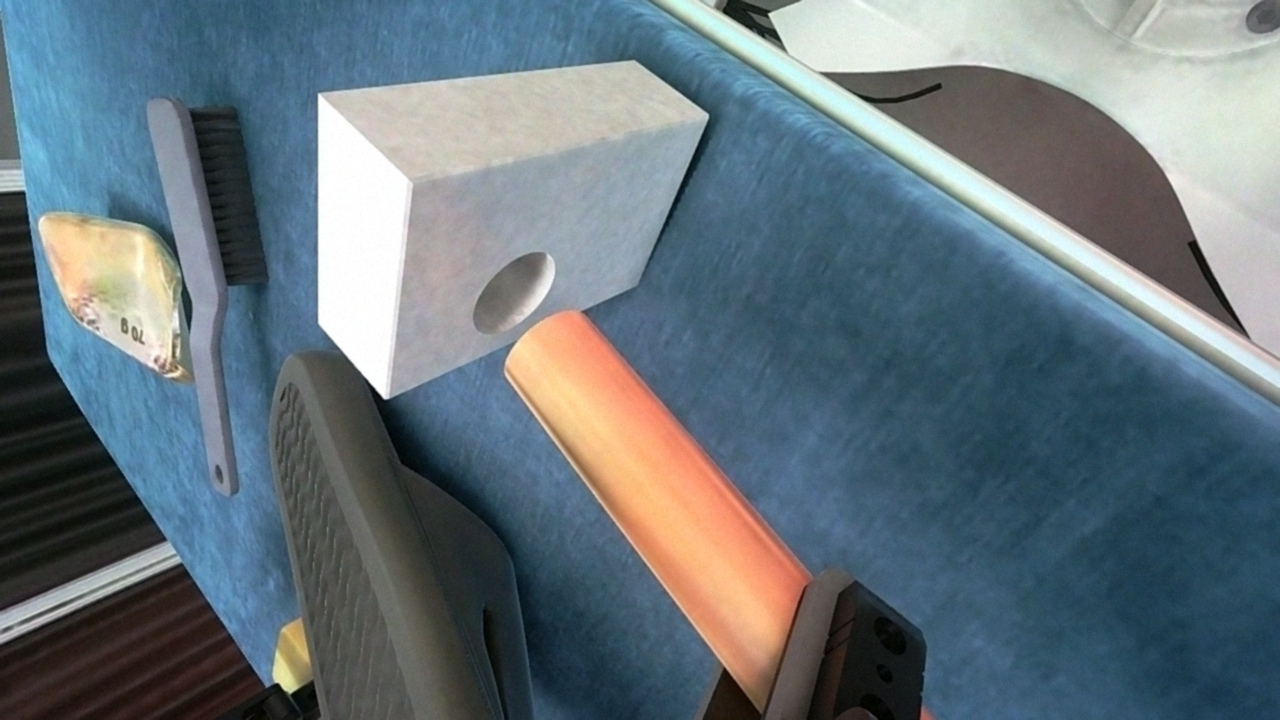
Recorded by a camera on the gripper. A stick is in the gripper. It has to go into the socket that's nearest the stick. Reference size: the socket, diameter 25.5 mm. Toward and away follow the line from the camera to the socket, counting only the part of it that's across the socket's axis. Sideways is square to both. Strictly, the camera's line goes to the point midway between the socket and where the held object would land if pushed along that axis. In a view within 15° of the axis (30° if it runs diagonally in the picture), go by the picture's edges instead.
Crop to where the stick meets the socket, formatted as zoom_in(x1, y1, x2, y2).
zoom_in(290, 130, 820, 660)
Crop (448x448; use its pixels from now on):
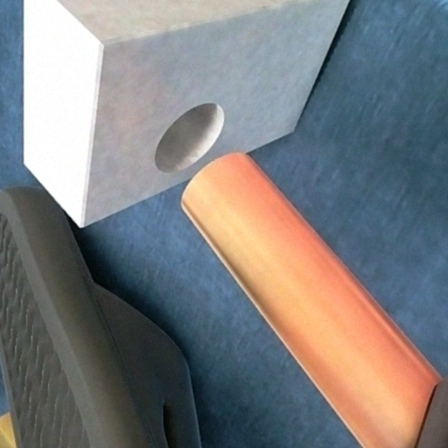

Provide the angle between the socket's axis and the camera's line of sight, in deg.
61°

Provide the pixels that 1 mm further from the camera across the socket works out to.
1.7

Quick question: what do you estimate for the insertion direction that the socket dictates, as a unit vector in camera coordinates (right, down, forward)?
[-0.70, -0.65, 0.31]

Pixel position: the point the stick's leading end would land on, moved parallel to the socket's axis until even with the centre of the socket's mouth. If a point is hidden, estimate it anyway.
[185, 151]

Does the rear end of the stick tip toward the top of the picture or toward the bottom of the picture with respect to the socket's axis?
Down

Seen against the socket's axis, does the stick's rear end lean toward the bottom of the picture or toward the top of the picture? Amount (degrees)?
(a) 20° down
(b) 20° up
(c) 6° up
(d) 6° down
d

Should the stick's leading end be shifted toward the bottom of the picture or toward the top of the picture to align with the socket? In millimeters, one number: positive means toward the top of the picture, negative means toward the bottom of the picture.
3.9

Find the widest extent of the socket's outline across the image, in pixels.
88 px

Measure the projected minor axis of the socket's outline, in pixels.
44 px

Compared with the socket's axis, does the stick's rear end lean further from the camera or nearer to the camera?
Nearer

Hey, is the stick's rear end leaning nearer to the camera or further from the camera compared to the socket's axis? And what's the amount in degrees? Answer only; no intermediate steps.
Nearer, 2°

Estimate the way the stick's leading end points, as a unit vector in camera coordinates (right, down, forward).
[-0.61, -0.70, 0.36]

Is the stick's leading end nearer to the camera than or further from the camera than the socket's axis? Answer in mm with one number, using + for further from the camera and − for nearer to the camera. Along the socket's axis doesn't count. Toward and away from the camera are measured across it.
3.1

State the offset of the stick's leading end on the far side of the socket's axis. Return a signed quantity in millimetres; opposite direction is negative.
3.1

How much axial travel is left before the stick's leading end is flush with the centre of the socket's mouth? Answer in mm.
14.1 mm

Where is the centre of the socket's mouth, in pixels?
[190, 138]

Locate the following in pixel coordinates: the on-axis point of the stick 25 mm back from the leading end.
[267, 245]

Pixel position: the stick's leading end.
[216, 182]
